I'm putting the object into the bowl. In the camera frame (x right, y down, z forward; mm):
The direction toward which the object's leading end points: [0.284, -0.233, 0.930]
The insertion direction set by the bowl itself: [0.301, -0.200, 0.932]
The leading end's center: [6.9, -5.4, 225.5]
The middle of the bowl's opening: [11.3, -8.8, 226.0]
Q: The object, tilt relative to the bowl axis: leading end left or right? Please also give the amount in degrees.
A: 1° left

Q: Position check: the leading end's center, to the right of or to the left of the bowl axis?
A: Left

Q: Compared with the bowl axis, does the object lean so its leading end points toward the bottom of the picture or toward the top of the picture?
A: Up

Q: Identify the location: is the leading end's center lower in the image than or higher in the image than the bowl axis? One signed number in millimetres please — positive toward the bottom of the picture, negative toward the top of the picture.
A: 3.2
